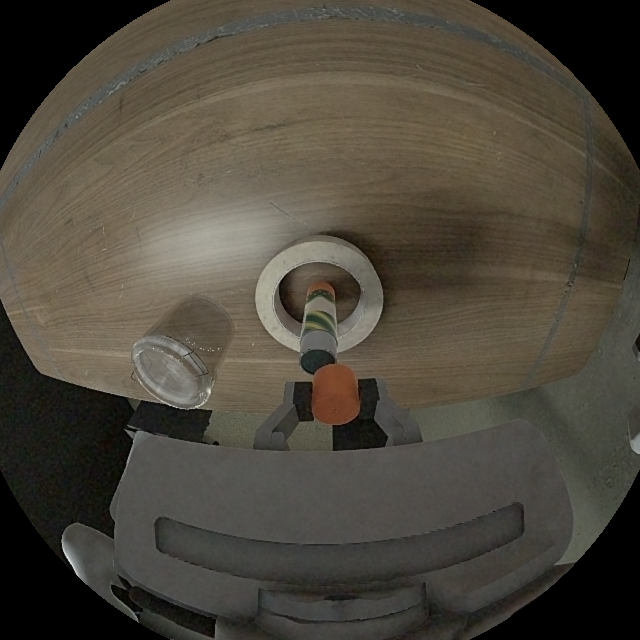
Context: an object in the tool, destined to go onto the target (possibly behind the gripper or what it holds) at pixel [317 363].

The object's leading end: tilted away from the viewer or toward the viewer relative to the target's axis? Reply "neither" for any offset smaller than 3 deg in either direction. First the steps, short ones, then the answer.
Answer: If it were straight, the object would be seen about 47° from end-on
It's seen about 41° from end-on
Its back end leans 47 - 41 = 6° toward the viewer, so its leading end points away from the viewer
=> away

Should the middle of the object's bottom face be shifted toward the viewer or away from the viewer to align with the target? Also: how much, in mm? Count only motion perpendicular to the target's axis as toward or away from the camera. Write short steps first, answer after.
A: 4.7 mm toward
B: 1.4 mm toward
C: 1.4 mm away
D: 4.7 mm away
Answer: Leading end at (334, 381), target at (317, 363)
Gap along the axis ≈ 11.2 mm
Pushed straight on, it lands at (333, 368)
Its miss has a component of 5.4 px away from the viewer
Scale that way ≈ 1.15 px/mm
Offset = 5.4 / 1.15 = 4.7 mm
=> A
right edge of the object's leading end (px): (356, 380)
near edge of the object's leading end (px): (334, 363)
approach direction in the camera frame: [0.02, -0.53, 0.85]
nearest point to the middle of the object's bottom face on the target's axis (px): (317, 375)
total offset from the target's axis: 11.2 mm
